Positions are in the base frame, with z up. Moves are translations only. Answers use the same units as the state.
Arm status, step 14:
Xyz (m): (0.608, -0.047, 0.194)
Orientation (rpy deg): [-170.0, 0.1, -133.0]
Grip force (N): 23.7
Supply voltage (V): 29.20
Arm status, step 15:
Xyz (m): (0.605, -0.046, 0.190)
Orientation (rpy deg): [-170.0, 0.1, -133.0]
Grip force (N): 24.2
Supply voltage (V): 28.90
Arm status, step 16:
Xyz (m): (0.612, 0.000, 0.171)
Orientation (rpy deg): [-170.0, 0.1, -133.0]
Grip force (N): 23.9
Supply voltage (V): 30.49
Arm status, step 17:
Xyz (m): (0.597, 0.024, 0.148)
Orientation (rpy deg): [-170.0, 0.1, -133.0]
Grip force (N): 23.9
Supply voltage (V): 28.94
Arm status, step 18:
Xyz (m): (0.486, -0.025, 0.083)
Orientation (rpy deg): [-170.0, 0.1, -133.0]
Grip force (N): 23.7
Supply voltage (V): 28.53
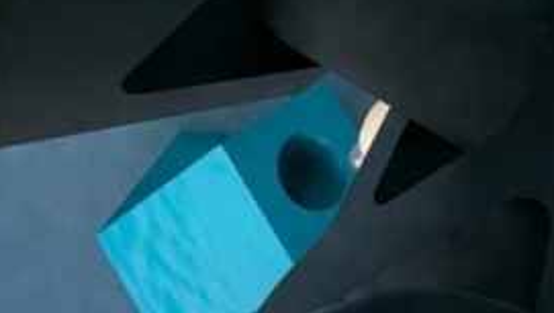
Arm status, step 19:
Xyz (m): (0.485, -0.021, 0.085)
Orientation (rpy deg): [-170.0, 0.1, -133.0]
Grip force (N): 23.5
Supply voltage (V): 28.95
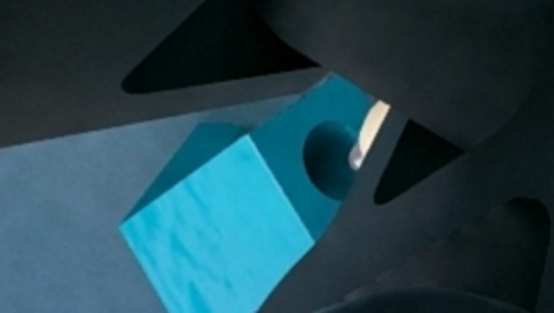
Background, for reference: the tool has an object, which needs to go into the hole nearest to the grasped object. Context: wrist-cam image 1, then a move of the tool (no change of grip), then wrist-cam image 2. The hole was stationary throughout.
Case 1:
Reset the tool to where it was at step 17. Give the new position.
(0.597, 0.024, 0.148)
